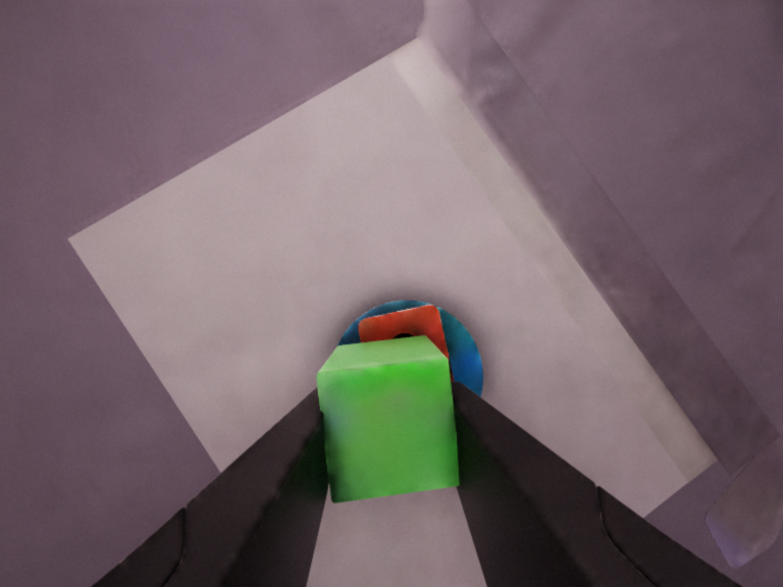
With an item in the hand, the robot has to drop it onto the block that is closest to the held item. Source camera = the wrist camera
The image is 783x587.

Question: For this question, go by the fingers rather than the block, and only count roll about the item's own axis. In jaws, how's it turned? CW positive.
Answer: -5°
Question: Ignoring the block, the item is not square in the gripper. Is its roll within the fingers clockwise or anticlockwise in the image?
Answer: Anticlockwise
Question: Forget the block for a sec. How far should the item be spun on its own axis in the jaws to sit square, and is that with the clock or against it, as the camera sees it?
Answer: 5 degrees with the clock
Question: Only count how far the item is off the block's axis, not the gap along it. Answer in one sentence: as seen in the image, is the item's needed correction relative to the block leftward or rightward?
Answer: Its needed correction is rightward.
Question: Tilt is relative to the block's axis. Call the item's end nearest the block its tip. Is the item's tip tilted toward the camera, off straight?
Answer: Yes.
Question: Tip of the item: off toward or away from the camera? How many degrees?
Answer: Toward, 4°
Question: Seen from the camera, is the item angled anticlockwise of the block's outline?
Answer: No
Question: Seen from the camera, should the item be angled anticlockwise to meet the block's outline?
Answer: Yes
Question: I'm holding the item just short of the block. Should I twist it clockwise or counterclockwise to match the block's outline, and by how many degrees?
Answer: Counterclockwise, 5 degrees.
